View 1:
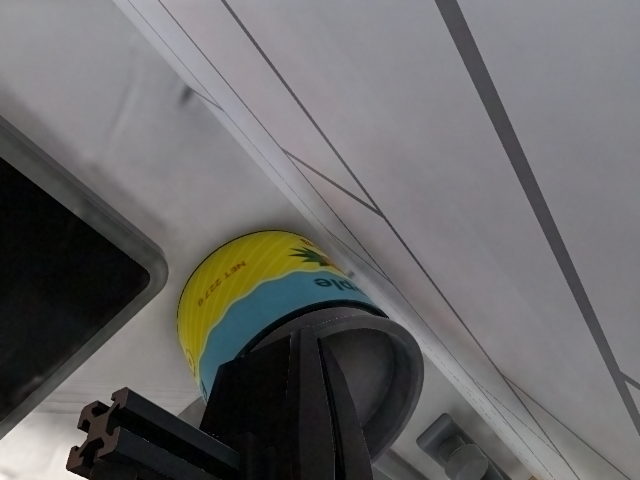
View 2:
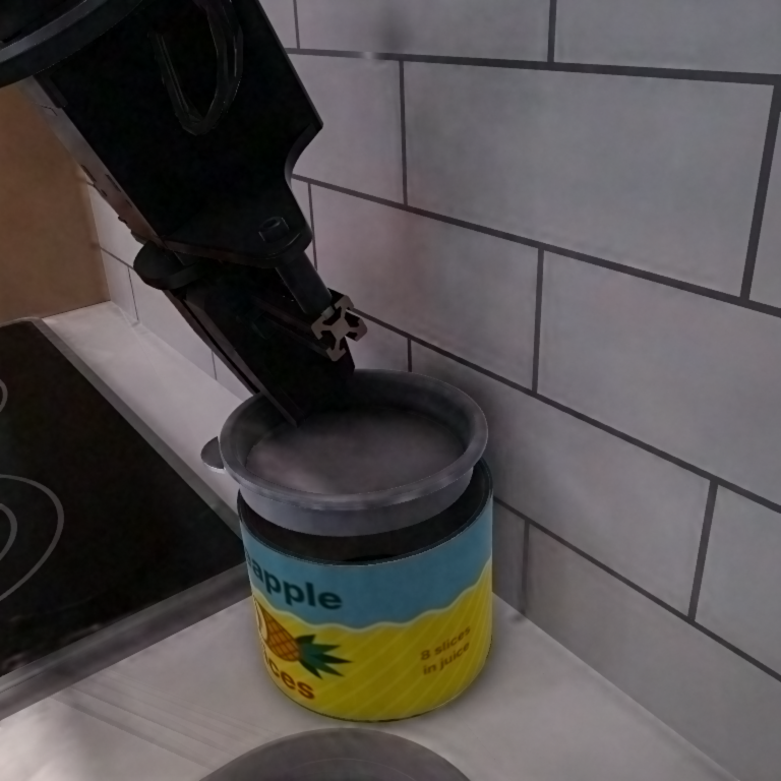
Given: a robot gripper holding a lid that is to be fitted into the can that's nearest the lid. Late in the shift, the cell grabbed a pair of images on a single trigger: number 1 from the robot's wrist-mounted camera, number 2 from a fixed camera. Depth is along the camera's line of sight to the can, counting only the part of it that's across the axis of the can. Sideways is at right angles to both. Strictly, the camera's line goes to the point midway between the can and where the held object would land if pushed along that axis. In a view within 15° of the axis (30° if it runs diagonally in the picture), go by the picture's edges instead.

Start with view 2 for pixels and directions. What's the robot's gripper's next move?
Move the lid 1.8 mm to the right and 2.8 mm nearer to the camera. Then push it straight in.
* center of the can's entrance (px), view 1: (314, 387)
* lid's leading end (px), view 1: (313, 390)
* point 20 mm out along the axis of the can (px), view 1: (344, 432)
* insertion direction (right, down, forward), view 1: [-0.44, -0.43, 0.79]
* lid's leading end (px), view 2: (356, 466)
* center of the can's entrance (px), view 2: (364, 484)
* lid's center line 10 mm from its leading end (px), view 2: (354, 432)
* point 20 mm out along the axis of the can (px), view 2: (359, 415)
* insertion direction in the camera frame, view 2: [0.05, 0.89, 0.46]
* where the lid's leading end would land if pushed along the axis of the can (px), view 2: (357, 478)
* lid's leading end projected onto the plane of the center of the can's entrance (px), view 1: (308, 383)
